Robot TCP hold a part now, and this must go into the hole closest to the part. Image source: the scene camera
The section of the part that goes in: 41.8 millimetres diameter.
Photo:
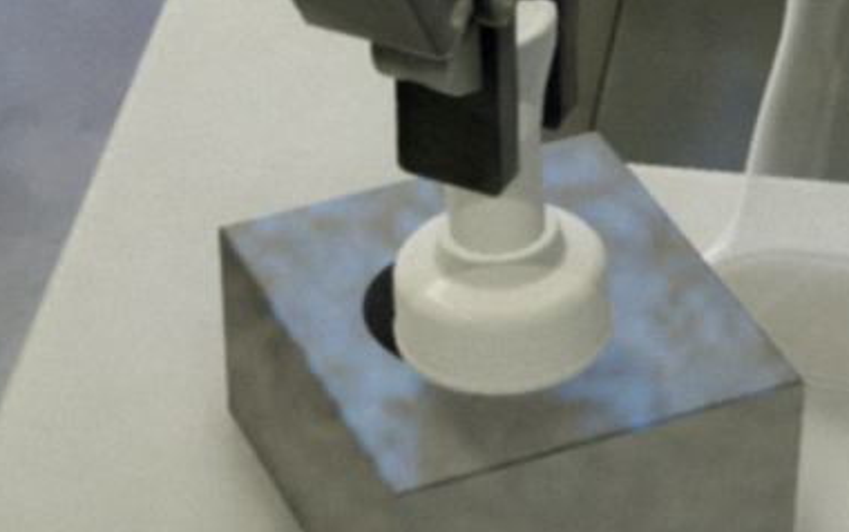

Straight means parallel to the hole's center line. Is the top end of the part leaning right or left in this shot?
Left.

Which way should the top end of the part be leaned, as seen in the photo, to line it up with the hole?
Right

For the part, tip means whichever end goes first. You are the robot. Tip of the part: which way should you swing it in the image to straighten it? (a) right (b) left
b

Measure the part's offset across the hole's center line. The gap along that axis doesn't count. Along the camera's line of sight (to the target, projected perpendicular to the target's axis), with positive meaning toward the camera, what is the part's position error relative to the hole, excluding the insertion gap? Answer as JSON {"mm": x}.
{"mm": 16}

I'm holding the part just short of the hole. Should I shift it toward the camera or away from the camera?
I should shift it away from the camera.

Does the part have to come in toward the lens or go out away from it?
out

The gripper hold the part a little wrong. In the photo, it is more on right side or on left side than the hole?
Right side

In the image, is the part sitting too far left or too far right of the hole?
Right

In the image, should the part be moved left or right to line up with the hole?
Left
